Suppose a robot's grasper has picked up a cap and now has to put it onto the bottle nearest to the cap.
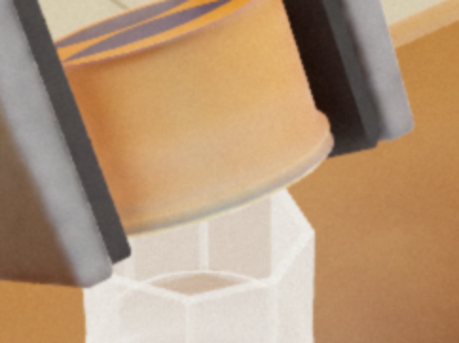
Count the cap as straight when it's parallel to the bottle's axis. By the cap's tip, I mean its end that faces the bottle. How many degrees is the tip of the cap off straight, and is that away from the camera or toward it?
19.7°, toward the camera
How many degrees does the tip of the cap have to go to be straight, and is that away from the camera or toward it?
19.7°, away from the camera
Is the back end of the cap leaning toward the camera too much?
No
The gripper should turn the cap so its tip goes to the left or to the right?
So the tip goes to the left.
